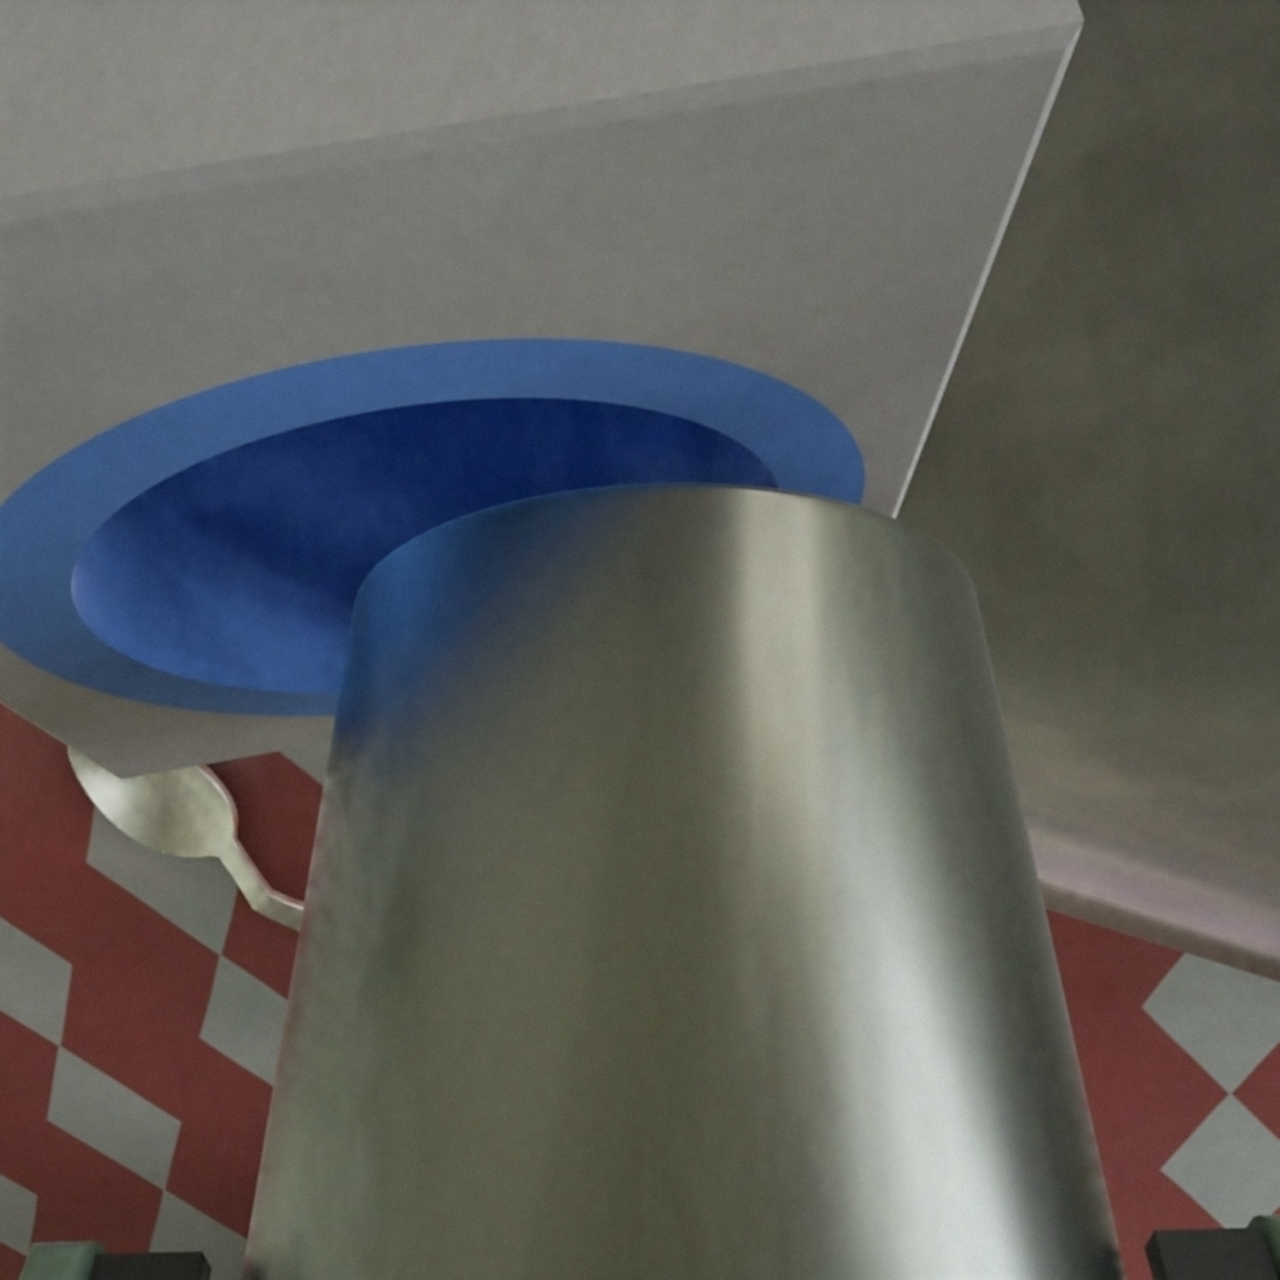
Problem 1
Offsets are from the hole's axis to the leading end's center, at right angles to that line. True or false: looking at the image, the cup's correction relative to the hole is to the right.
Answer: False
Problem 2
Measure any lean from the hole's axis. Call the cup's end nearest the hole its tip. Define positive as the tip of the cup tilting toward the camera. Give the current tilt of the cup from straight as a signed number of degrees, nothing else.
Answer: -2
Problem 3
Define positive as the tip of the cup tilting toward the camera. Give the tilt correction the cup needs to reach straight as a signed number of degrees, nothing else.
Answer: 2
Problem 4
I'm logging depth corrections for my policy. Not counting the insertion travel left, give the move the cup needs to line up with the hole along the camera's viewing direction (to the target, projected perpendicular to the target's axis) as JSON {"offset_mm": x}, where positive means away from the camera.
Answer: {"offset_mm": 1.0}
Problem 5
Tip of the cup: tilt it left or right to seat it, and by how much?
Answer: Left by 10°
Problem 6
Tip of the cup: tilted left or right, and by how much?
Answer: Right by 10°
